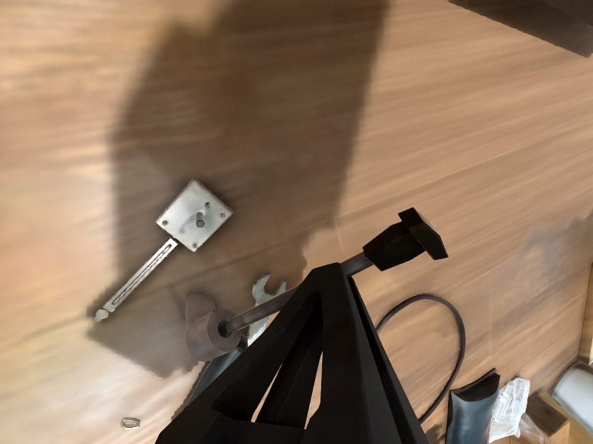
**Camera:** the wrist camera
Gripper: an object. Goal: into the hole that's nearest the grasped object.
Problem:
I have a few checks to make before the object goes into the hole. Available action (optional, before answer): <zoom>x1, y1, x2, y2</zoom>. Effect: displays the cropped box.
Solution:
<zoom>190, 290, 290, 390</zoom>
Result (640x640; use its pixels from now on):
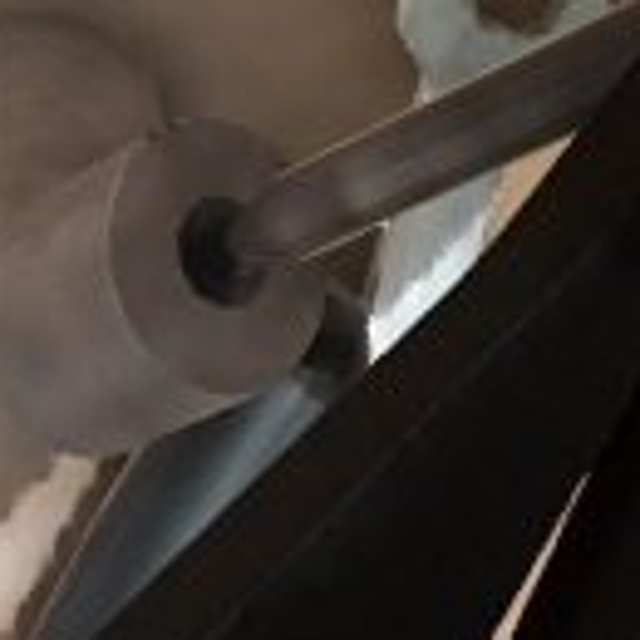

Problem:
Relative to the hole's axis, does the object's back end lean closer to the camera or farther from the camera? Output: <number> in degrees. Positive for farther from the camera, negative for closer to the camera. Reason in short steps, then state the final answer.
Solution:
Leading end at [239, 242]
30 mm back along its center line: [528, 97]
If it were straight, that would be at [507, 109]
The difference has a component of 26.2 px farther from the camera
At about 8.6 px/mm, that's 26.2 / 8.6 = 3.0 mm
Its back end leans asin(3.0 / 30) = 6° that way, so its leading end points closer to the camera
Answer: 6

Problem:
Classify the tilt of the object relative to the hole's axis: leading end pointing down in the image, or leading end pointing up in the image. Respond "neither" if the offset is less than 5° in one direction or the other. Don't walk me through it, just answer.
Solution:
neither

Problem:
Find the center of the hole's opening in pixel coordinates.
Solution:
[224, 250]

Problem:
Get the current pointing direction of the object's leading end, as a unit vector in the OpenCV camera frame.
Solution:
[-0.80, 0.49, 0.33]

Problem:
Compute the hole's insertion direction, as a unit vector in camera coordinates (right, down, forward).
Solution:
[-0.76, 0.49, 0.42]

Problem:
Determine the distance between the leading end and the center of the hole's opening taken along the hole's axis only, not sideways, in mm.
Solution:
2.0

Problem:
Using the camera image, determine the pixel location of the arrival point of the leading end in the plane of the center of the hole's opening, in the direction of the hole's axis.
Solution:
[223, 250]
